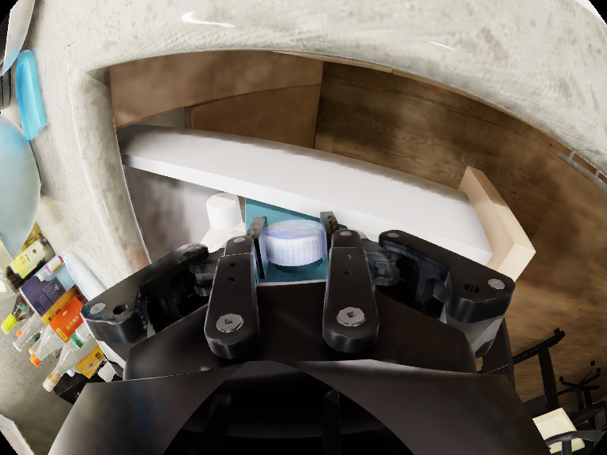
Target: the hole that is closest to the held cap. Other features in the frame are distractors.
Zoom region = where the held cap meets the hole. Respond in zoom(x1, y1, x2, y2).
zoom(240, 200, 370, 330)
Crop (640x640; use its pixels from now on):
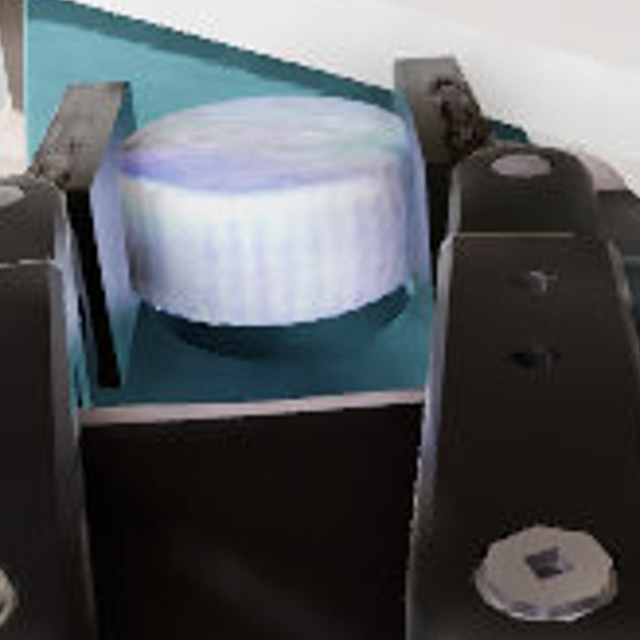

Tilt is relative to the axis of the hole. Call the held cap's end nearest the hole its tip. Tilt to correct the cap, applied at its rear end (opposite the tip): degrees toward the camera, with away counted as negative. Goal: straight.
15°

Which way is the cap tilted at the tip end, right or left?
Right

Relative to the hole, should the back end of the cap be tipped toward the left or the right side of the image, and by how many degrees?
Toward the right side, 3 degrees

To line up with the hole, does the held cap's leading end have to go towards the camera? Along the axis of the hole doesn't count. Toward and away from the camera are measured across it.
No

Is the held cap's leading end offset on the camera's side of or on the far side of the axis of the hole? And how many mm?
10 mm to the camera's side
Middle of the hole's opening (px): (276, 262)
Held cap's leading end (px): (273, 257)
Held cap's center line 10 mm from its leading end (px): (266, 174)
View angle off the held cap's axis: 65 degrees
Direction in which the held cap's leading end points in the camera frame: [0.06, 0.94, 0.33]
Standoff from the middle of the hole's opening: 9 mm
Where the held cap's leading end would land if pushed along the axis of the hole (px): (274, 319)
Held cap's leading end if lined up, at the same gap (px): (275, 201)
